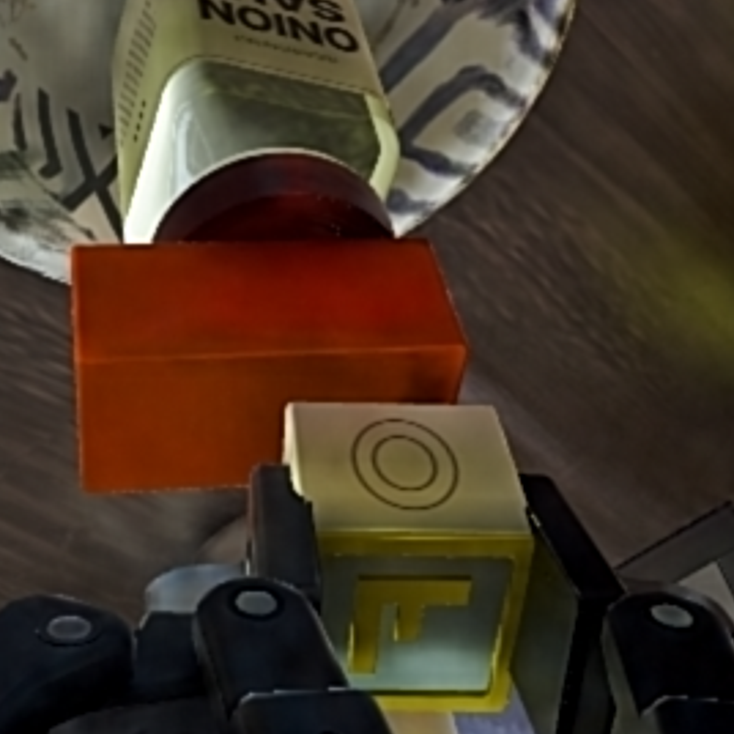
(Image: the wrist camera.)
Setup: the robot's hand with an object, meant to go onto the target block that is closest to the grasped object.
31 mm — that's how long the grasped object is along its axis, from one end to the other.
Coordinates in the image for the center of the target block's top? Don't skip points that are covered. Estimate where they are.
[270, 425]
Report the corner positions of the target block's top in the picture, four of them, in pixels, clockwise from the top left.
[74, 362], [473, 347], [440, 480], [81, 498]
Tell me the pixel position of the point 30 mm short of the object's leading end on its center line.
[406, 624]
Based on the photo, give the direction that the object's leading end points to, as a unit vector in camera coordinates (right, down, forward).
[-0.02, -0.59, 0.80]
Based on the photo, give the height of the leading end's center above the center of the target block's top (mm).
17 mm
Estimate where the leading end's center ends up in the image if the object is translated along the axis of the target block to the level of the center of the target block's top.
[359, 405]
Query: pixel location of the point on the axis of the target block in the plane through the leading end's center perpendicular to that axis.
[287, 506]
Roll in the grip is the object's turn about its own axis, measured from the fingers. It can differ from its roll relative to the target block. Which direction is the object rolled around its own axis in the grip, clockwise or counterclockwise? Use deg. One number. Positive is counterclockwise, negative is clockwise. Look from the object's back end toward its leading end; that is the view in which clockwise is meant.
1.5
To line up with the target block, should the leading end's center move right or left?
Left
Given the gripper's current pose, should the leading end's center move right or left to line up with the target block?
Left
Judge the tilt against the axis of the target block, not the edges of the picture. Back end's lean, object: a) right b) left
b
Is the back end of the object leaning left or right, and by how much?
Left, 3.5°
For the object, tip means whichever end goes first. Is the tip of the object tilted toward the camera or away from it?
away
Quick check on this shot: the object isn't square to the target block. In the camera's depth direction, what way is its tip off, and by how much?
Away from the camera, 11.9°
